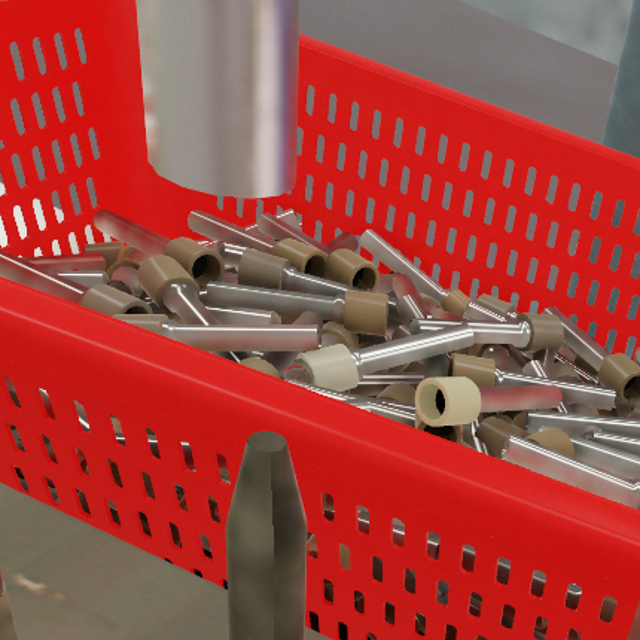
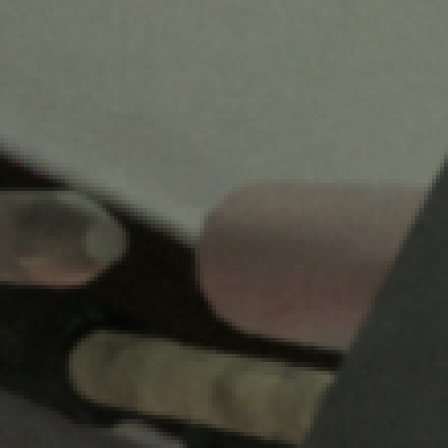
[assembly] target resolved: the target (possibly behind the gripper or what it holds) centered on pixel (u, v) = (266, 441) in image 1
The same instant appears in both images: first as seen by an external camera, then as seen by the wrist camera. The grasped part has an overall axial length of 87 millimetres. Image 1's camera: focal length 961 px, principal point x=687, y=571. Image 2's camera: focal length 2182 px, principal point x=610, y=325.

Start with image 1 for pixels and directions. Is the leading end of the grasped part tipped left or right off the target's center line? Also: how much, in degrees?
0.1° left
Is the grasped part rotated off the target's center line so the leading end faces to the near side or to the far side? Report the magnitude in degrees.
1.4° to the near side
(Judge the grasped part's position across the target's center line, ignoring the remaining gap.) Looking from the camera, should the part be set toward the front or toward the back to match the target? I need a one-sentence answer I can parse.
It should be set toward the front.
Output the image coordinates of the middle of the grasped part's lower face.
x=224, y=169
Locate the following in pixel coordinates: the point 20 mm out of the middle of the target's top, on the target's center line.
x=265, y=273
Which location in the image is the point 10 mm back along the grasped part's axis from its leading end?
x=221, y=51
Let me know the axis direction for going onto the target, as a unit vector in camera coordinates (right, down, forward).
[-0.27, 0.73, 0.63]
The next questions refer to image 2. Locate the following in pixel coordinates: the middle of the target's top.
x=106, y=240
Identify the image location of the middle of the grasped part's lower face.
x=269, y=258
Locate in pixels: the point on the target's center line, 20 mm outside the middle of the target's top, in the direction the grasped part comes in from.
x=184, y=244
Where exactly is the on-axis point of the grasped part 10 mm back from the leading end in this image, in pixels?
x=321, y=264
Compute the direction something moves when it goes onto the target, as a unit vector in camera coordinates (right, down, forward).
[-0.51, -0.05, 0.86]
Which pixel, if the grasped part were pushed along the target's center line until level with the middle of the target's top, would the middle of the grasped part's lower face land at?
x=146, y=251
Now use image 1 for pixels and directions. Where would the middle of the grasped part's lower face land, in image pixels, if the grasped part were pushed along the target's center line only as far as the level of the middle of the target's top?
x=232, y=431
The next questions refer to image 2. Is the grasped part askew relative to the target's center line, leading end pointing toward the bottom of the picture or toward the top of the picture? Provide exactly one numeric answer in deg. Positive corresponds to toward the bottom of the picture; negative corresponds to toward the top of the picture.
-1.4
